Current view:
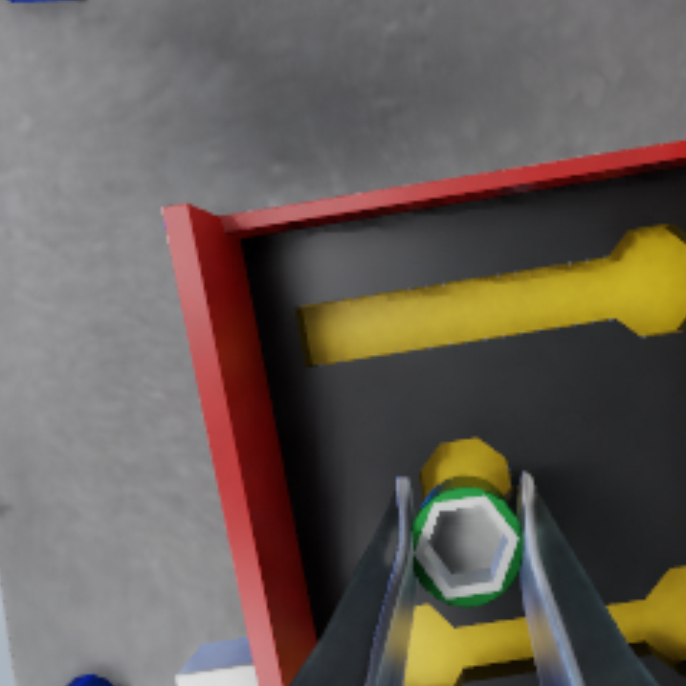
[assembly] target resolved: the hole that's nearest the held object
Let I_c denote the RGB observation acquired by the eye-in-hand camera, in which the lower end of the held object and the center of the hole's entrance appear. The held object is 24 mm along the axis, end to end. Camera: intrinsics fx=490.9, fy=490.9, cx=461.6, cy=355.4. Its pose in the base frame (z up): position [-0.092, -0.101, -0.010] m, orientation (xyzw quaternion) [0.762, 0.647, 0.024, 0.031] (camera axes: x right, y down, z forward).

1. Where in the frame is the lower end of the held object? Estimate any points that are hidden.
(465,522)
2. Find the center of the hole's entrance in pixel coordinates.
(465,484)
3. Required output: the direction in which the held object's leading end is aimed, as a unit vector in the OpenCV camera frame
[0.00, 0.14, 0.99]
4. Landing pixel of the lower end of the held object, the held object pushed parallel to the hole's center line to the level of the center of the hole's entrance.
(465,497)
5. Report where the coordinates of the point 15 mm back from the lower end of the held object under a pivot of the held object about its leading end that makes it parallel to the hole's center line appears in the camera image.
(465,552)
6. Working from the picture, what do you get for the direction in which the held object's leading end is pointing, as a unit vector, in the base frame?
[0.22, -0.04, -0.98]
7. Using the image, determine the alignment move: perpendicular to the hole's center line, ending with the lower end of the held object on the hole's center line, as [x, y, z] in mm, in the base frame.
[-3.7, 0.6, 0.0]
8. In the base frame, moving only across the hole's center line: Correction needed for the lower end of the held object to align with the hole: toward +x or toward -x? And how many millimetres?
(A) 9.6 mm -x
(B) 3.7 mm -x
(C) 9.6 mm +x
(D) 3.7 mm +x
B
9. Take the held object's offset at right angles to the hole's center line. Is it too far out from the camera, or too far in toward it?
Too far out from the camera, 3.7 mm.
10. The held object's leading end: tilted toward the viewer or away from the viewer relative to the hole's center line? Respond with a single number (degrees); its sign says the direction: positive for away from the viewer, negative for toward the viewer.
12.8
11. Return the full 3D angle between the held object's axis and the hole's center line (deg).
12.8
